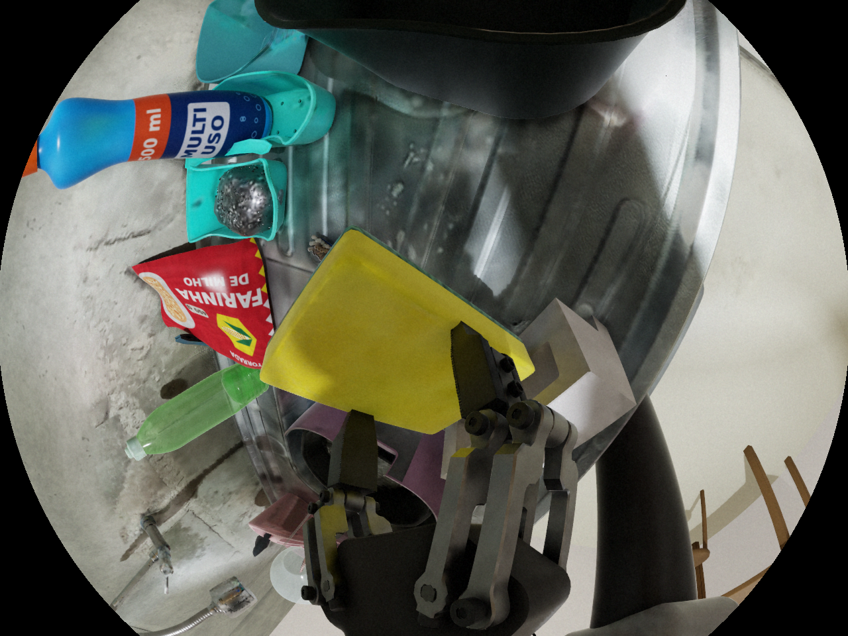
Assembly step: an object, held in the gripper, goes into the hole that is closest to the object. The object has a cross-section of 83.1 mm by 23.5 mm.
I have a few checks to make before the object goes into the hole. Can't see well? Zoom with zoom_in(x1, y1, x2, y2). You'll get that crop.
zoom_in(210, 120, 640, 550)
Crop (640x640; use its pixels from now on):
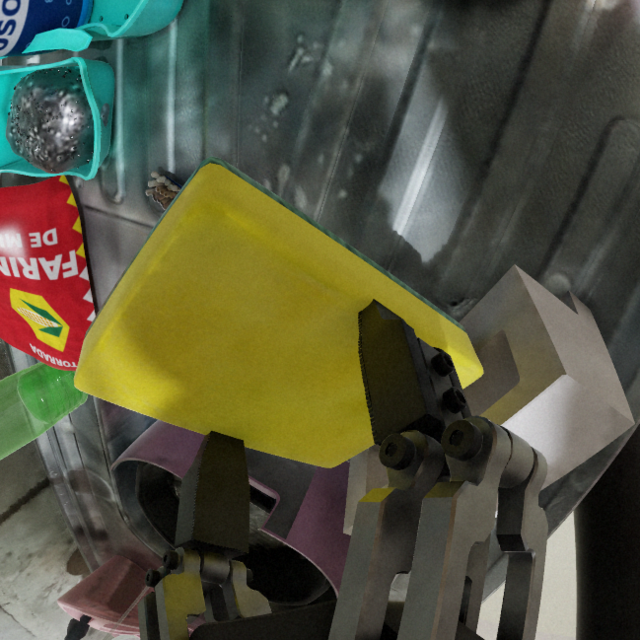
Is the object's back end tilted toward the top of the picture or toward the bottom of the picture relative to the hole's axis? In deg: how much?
Down, 3°
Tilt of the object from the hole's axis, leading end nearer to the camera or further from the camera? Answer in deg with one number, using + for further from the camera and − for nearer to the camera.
21
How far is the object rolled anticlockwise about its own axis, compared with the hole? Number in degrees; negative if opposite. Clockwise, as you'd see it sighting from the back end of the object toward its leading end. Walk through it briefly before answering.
Across its leading end, its midline runs from (328, 447) to (475, 350)
Matched to the hole, that would run from (328, 446) to (476, 351)
So it's rolled about 1° anticlockwise
Final answer: 1
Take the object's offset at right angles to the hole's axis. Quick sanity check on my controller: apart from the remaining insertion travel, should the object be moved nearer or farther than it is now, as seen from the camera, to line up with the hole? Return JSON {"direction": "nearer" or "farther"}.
{"direction": "nearer"}
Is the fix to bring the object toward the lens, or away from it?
Toward the lens, 13.6 mm.
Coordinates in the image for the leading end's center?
(395, 405)
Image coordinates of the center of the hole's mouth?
(431, 422)
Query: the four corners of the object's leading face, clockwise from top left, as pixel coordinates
(324, 425), (464, 327), (486, 374), (332, 469)
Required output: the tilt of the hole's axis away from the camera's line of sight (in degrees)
58°
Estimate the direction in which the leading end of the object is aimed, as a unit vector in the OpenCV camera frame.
[0.73, 0.42, 0.54]
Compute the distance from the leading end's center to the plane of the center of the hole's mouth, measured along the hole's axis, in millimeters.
10.9 mm
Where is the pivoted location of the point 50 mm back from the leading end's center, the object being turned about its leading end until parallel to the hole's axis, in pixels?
(290, 350)
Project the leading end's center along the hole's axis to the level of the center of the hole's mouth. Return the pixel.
(416, 415)
